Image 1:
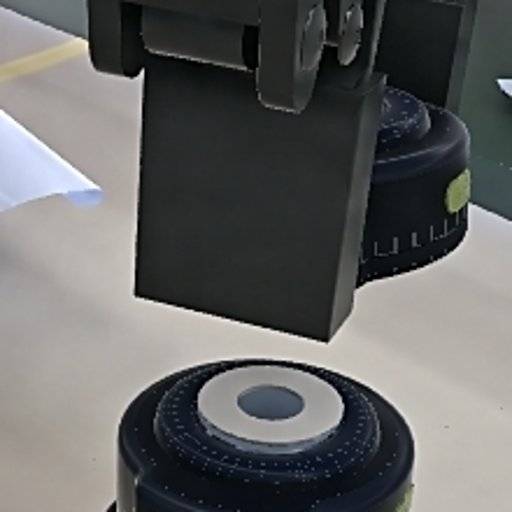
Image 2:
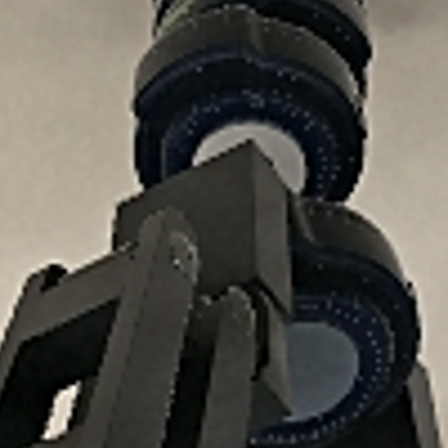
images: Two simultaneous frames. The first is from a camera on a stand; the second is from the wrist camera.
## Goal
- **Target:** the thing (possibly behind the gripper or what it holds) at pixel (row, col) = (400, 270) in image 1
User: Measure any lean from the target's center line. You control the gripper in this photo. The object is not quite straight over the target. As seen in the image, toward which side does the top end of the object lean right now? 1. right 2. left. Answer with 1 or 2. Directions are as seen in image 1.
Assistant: 2

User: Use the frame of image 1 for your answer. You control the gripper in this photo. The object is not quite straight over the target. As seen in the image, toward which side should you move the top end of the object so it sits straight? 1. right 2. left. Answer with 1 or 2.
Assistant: 1

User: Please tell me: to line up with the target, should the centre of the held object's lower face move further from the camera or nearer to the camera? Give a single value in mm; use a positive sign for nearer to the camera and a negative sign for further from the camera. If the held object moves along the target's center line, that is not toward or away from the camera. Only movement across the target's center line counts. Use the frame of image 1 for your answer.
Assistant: 6

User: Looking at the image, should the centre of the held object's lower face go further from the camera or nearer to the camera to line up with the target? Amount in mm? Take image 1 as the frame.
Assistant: Nearer, 6 mm

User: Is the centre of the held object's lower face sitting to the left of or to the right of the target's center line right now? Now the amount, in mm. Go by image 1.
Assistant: Right, 3 mm

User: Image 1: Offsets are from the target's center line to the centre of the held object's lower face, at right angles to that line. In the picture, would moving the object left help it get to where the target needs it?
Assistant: Yes

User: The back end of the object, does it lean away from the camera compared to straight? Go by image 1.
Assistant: Yes

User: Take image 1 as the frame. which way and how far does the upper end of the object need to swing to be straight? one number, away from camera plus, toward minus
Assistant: -5°
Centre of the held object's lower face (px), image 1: (310, 236)
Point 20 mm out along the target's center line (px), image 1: (283, 211)
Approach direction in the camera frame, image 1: [-0.06, 0.85, 0.52]
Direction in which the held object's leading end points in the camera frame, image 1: [0.05, 0.90, 0.44]
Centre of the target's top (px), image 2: (248, 173)
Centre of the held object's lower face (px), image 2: (274, 293)
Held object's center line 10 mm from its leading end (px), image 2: (289, 353)
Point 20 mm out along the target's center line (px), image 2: (250, 281)
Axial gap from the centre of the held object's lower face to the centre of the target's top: 15 mm
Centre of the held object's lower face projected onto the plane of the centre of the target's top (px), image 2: (271, 213)
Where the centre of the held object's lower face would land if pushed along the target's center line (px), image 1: (299, 370)

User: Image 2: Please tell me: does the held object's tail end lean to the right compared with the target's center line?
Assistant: Yes

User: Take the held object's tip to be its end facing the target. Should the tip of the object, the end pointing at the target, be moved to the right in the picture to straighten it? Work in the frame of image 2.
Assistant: Yes

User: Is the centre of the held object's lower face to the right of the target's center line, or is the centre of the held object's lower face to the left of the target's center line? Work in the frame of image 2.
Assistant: Right

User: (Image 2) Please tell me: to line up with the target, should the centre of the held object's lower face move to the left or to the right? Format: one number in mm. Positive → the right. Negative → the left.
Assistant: -3
